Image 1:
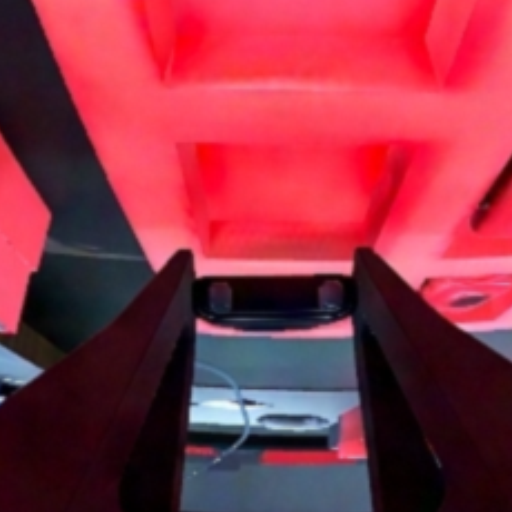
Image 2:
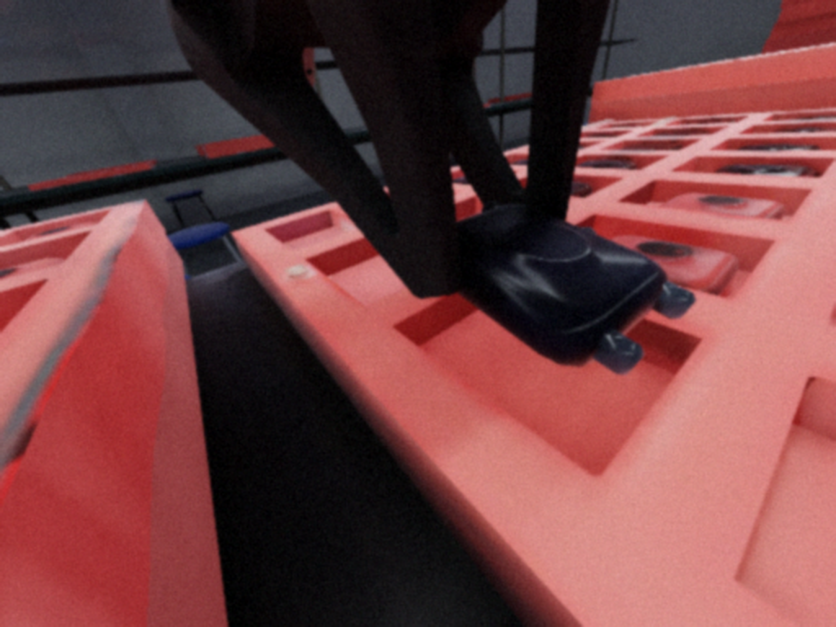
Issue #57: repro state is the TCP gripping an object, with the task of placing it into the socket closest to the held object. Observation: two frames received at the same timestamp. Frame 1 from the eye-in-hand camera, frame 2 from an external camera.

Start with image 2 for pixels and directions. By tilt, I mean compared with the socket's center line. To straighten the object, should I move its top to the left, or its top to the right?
Top to the left
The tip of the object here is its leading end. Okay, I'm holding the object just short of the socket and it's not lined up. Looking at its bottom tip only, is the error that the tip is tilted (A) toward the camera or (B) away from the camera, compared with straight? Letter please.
B
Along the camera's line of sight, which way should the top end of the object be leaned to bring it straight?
Away from the camera
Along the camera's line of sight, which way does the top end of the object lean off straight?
Toward the camera
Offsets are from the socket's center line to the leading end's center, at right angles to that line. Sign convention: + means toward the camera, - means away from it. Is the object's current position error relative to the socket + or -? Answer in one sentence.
The error is +.
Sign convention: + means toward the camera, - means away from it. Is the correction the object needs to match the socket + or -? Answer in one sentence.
The correction is -.
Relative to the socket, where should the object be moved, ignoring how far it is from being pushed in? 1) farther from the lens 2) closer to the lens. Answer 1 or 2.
1
